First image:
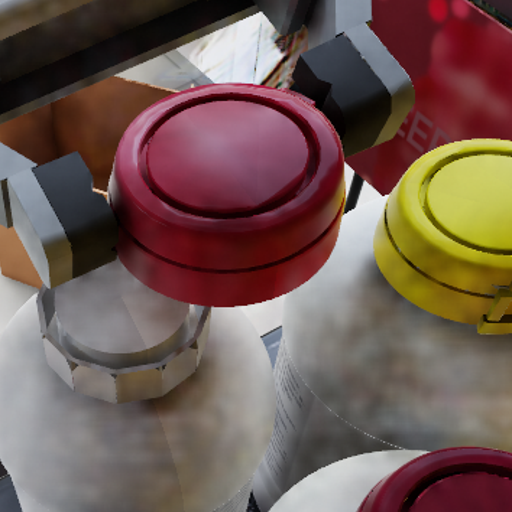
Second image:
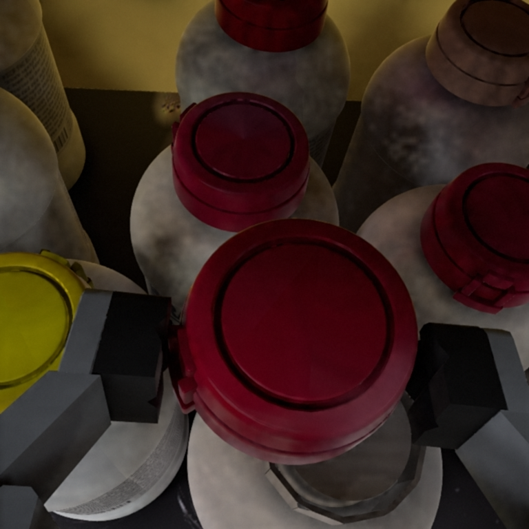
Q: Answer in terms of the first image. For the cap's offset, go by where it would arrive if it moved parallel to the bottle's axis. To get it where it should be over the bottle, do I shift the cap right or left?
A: left

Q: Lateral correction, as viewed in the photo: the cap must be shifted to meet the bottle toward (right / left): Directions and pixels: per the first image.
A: Left
